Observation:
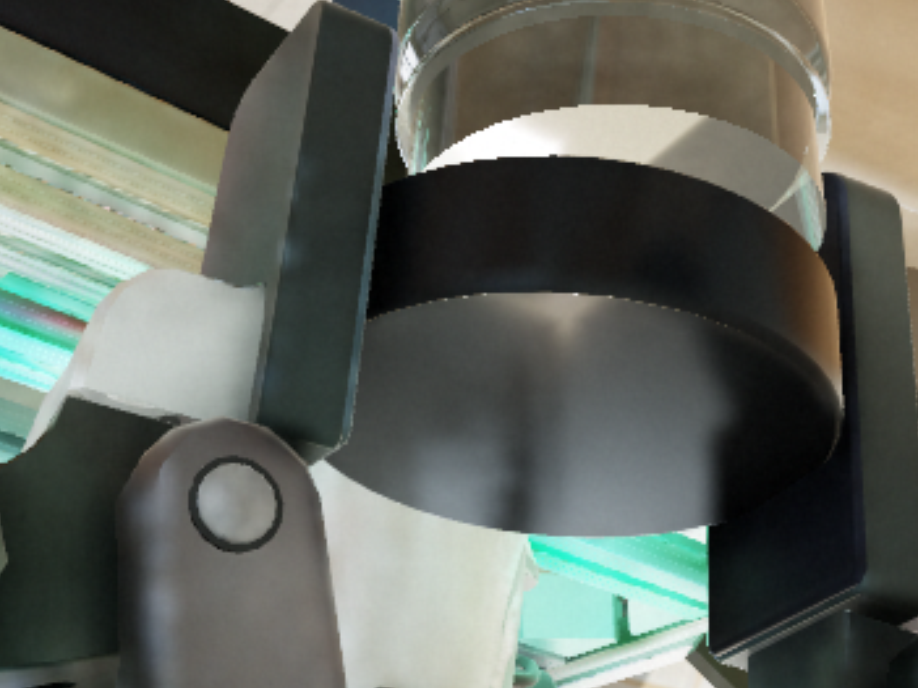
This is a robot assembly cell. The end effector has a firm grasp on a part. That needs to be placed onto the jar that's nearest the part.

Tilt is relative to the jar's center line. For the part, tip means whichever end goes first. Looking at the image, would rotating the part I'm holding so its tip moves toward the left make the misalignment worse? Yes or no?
No
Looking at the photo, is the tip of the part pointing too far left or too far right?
It's pointing too far right.
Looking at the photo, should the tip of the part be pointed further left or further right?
It should be pointed further left.
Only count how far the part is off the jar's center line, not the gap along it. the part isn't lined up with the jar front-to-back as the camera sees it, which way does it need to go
back, away from the camera
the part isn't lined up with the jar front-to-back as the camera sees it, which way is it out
forward, toward the camera
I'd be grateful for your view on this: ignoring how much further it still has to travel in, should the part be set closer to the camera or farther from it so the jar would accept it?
farther
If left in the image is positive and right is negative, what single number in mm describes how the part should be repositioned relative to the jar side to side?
-4.0 mm
